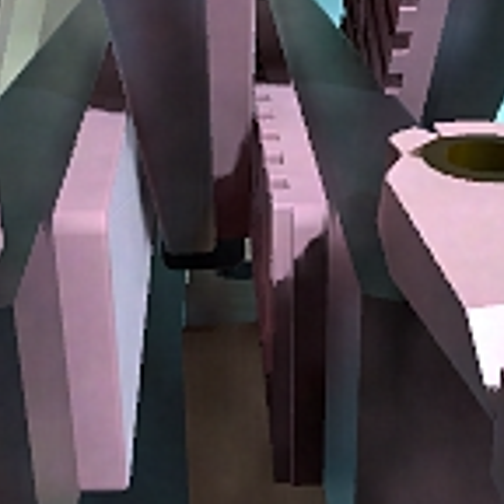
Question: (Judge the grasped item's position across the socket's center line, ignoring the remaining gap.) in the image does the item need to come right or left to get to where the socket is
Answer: right
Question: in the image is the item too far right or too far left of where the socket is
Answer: too far left
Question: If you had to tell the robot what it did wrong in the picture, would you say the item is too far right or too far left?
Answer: I'd say it's too far left.
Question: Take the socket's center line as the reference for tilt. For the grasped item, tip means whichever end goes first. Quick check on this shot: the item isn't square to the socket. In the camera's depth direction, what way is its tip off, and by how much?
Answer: Away from the camera, 7°
